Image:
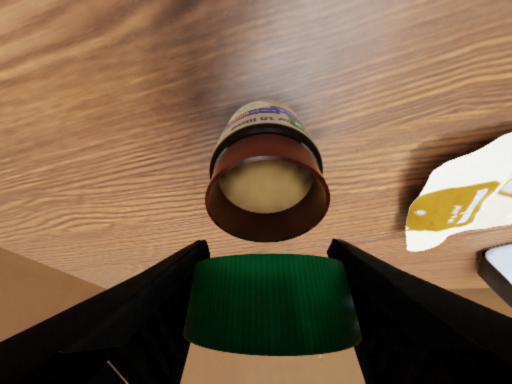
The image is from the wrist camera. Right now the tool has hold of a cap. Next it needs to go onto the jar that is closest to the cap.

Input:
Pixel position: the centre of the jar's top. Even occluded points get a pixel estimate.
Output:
[266, 210]
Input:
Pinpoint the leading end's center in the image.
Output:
[267, 267]
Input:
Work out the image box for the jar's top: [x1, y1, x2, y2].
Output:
[204, 156, 330, 242]
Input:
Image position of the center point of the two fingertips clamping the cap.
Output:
[266, 248]
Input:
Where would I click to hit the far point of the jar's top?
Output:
[267, 242]
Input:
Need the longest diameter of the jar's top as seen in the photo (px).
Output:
126 px
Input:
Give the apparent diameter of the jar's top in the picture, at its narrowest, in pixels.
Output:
85 px
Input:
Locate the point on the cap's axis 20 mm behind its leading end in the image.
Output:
[269, 320]
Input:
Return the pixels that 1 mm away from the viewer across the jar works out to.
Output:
1.4
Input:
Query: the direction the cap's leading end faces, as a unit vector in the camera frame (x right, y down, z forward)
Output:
[0.00, -0.84, 0.55]
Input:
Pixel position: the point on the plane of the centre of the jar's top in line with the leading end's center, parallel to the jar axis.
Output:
[266, 236]
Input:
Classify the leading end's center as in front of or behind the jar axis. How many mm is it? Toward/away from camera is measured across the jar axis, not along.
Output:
Behind, 22 mm
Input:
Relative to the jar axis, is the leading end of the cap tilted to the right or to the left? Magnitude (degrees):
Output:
0°
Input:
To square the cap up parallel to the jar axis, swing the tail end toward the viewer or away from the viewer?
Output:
Toward
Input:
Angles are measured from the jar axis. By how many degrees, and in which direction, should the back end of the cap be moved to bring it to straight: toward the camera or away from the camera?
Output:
15°, toward the camera
